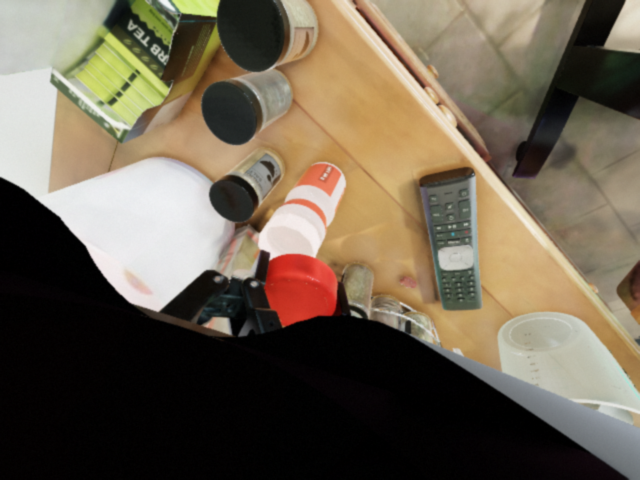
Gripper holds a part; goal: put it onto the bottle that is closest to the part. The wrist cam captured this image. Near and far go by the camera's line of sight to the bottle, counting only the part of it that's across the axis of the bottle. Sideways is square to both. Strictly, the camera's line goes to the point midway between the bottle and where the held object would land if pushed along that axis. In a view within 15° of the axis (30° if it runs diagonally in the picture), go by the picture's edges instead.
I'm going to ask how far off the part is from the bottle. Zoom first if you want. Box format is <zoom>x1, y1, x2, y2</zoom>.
<zoom>180, 170, 370, 360</zoom>
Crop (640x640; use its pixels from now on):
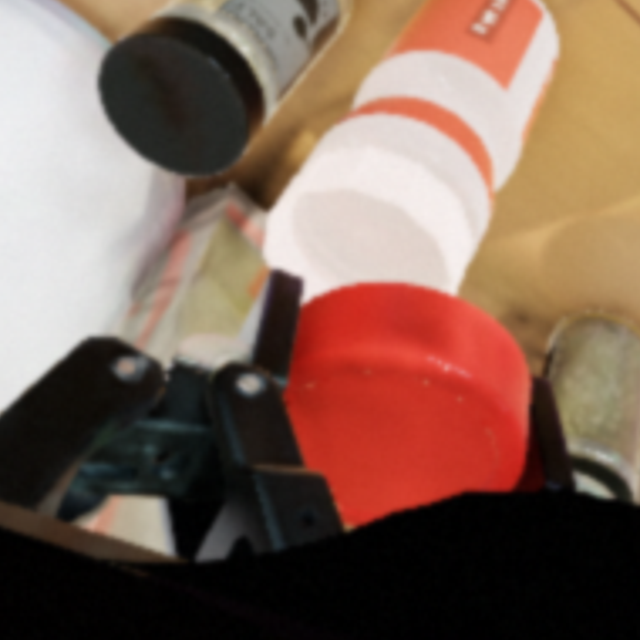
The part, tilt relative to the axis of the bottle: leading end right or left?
left
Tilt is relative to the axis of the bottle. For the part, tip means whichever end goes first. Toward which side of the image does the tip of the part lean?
Left
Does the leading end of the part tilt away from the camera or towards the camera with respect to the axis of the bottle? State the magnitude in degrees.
away, 4 deg
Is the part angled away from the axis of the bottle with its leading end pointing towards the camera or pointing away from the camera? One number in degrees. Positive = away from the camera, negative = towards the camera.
4
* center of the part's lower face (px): (399, 380)
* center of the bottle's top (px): (358, 267)
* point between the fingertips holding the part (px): (398, 350)
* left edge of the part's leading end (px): (273, 337)
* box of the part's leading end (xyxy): [269, 280, 529, 465]
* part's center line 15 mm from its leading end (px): (388, 435)
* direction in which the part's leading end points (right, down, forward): [0.08, -0.60, 0.80]
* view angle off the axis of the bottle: 45 deg
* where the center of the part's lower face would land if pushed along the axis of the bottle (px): (438, 287)
